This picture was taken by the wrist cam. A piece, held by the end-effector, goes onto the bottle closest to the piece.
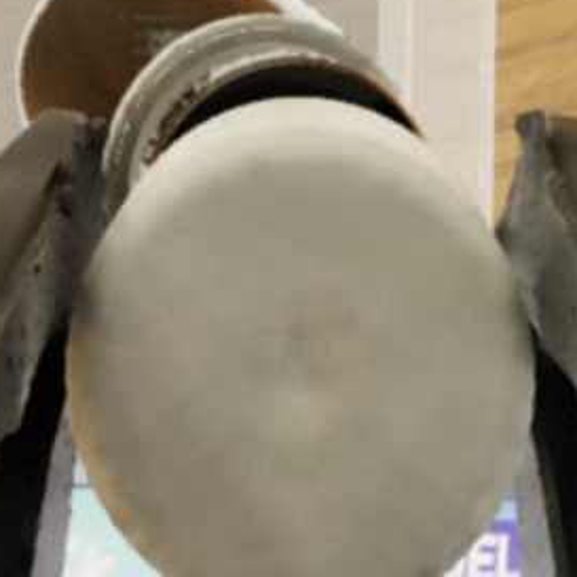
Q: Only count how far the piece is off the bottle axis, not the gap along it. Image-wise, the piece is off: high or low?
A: Low
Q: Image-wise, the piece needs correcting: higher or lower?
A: Higher
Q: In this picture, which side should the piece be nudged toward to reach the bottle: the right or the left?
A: It should be nudged toward the right.
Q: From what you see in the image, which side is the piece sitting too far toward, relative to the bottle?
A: The left
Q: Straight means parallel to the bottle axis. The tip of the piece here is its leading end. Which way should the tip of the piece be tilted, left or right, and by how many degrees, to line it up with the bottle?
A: Left, 11 degrees
